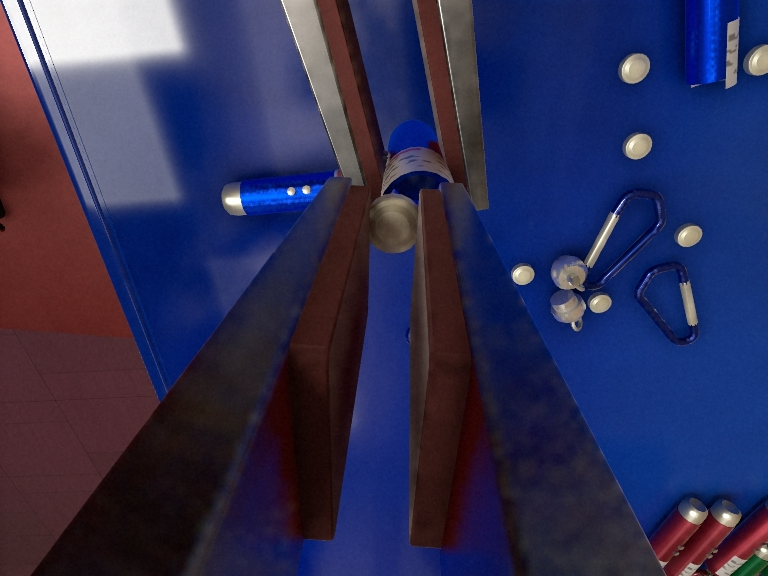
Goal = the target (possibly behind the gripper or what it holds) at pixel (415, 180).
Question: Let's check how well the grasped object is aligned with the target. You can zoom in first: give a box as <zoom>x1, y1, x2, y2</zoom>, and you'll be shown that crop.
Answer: <zoom>320, 110, 470, 260</zoom>
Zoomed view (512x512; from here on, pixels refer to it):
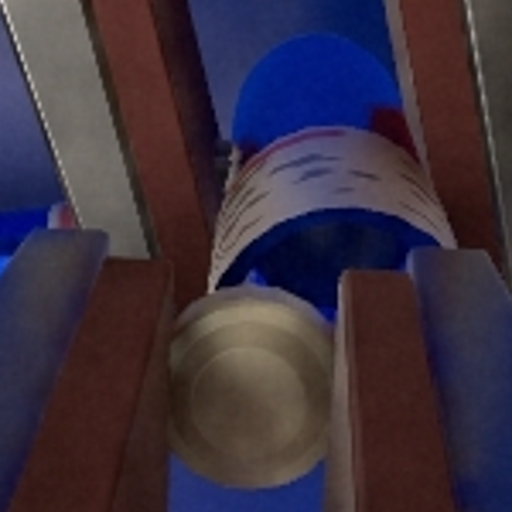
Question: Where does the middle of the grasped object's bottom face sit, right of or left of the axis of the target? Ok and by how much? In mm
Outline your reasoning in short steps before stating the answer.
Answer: Leading end at [251, 377], target at [324, 241]
Gap along the axis ≈ 23.3 mm
Pushed straight on, it lands at [260, 234]
Its miss has a component of 64.3 px left
Scale that way ≈ 16.85 px/mm
Offset = 64.3 / 16.85 = 3.8 mm
=> left, 3.8 mm
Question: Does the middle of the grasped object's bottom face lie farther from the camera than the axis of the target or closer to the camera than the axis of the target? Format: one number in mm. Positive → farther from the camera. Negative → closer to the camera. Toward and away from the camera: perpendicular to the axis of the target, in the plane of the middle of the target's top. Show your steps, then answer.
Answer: Leading end at [251, 377], target at [324, 241]
Gap along the axis ≈ 23.3 mm
Pushed straight on, it lands at [260, 234]
Its miss has a component of 7.6 px closer to the camera
Scale that way ≈ 16.6 px/mm
Offset = 7.6 / 16.6 = 0.5 mm
=> -0.5
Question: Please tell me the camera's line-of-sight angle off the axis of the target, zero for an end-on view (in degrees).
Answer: 16 degrees
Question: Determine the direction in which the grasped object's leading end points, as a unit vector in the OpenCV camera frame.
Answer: [0.05, -0.44, 0.90]
